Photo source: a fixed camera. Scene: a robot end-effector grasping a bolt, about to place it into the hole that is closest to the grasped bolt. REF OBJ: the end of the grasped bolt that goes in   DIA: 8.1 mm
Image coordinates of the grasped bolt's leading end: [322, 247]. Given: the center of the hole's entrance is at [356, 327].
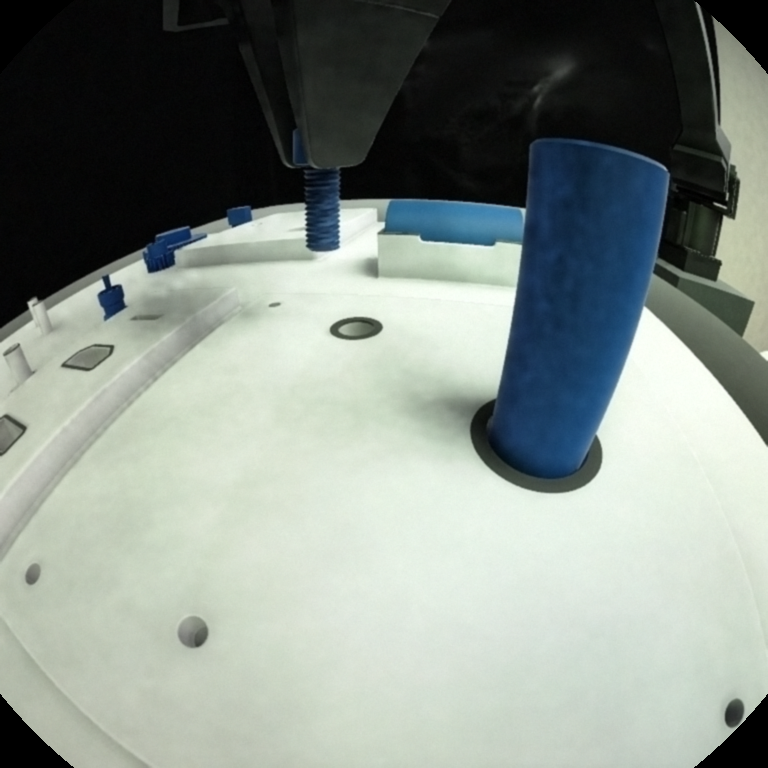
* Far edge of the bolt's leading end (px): [323, 242]
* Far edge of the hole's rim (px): [355, 320]
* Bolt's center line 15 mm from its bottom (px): [322, 185]
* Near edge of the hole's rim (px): [357, 335]
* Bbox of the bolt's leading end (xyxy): [305, 242, 340, 252]
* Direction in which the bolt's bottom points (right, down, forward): [-0.05, 0.78, 0.63]
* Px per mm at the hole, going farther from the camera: 1.8
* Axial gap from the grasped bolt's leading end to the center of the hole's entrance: 18.6 mm
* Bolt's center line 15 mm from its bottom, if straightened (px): [318, 185]
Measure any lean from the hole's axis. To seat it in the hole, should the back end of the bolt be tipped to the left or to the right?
left
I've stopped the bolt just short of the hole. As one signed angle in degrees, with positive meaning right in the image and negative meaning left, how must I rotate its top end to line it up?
-3°
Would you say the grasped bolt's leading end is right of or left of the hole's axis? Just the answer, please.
Left
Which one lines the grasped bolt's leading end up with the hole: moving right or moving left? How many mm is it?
Right, 6.5 mm
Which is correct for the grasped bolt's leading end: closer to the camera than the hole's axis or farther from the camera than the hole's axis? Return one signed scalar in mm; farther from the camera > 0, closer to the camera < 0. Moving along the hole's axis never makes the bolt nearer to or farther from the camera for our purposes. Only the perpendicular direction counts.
+7.3
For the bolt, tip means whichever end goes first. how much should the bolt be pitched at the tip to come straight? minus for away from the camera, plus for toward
+5°
